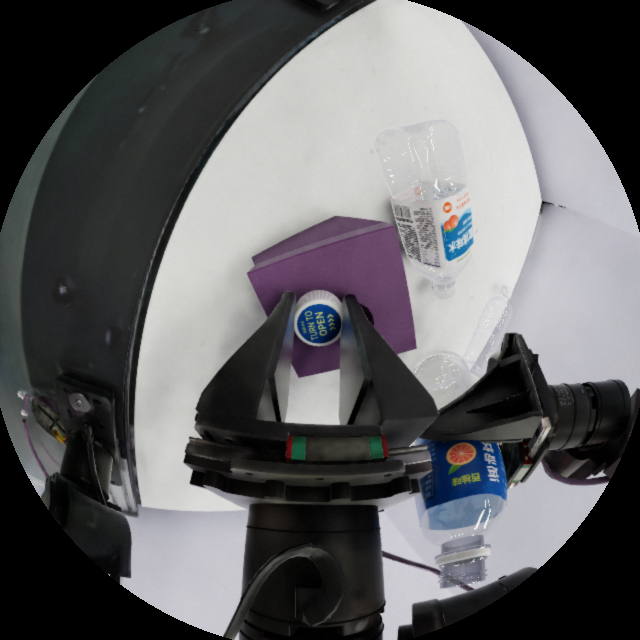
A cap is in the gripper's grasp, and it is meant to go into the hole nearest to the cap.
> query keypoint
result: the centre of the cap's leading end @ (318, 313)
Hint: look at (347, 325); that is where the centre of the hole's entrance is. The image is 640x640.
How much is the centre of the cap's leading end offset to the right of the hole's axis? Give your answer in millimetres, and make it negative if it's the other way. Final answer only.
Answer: -18.3

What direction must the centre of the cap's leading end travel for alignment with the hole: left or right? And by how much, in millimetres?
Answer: Right, 18.3 mm

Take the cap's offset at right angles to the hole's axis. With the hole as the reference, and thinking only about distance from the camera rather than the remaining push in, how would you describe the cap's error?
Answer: Closer to the camera than the target

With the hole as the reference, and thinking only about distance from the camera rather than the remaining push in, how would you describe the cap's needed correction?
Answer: Further from the camera

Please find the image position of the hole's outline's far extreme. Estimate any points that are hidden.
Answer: (347, 346)

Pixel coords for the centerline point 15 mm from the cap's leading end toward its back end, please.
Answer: (319, 323)

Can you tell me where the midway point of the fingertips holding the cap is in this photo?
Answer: (318, 311)

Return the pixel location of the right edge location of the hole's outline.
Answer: (373, 324)

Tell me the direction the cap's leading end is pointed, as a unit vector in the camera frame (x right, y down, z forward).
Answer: [-0.02, -0.43, 0.90]

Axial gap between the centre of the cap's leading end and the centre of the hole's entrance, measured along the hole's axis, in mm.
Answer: 2.7 mm

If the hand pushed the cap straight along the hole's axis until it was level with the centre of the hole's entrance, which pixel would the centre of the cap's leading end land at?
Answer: (319, 311)

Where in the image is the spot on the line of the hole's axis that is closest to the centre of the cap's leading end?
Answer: (348, 327)
